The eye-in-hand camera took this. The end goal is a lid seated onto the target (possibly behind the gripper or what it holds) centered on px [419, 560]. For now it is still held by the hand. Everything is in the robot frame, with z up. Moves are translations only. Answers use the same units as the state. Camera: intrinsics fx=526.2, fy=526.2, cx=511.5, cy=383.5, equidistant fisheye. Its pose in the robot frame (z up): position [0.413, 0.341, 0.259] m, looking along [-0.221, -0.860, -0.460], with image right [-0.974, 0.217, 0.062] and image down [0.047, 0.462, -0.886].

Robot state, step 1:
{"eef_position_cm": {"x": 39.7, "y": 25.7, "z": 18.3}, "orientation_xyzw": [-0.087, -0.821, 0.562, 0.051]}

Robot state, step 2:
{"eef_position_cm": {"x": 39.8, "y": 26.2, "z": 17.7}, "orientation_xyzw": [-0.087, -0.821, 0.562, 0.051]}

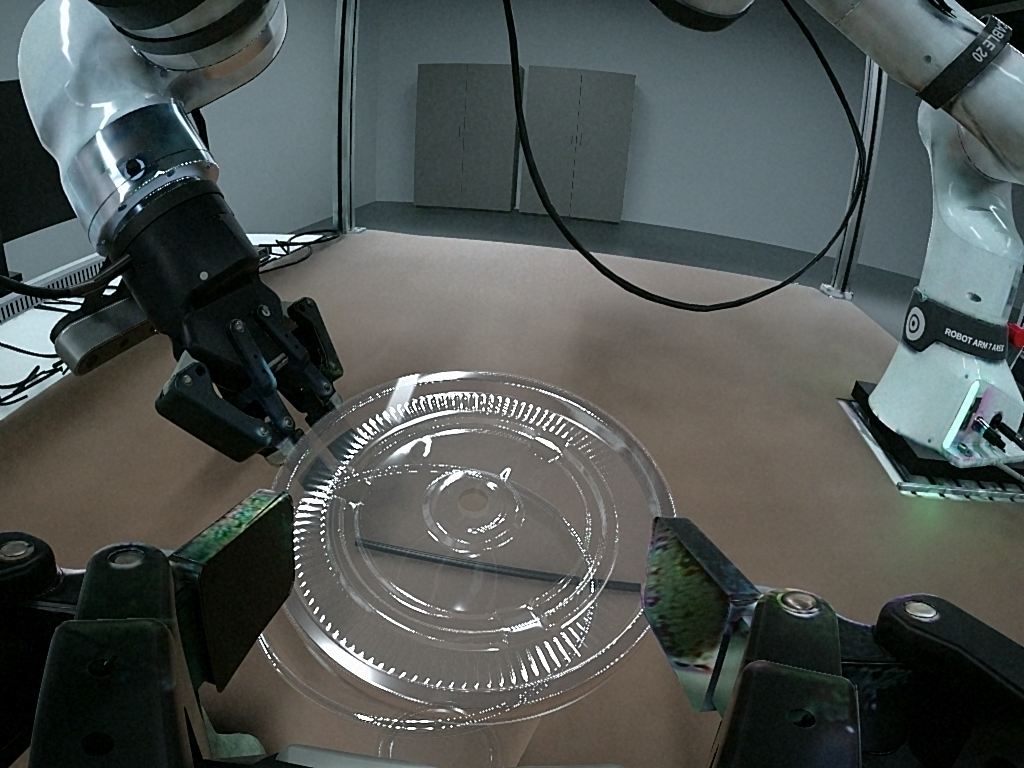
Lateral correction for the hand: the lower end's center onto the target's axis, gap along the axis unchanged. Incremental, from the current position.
{"x": 1.4, "y": -0.4, "z": 0.0}
